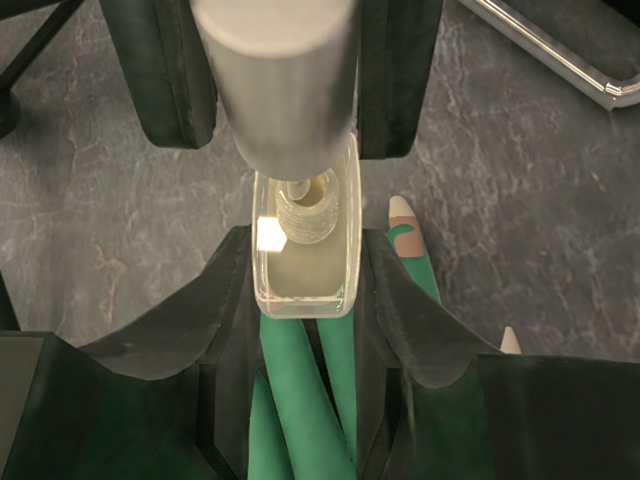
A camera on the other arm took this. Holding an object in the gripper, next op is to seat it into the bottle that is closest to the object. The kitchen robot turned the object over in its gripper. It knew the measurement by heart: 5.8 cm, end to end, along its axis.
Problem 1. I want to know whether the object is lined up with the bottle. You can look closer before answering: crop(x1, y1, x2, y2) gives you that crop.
crop(230, 100, 370, 240)
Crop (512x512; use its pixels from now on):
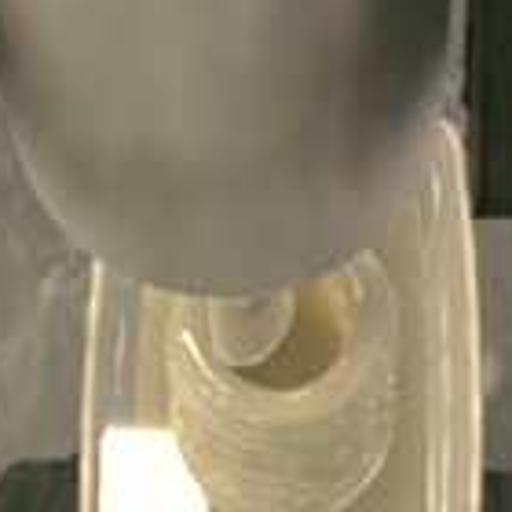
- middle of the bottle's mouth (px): x=281, y=319
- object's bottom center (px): x=254, y=341
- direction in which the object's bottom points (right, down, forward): [0.01, 0.26, 0.97]
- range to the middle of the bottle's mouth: 11.5 cm
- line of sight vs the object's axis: 19°
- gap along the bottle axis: 1.4 mm
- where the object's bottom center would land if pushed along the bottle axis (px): x=255, y=351

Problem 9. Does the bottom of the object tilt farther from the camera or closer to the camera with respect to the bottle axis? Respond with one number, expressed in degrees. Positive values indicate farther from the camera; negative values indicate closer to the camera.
-1

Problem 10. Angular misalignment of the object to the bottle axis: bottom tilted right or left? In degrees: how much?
0°

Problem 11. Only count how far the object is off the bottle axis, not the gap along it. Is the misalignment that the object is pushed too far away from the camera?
No
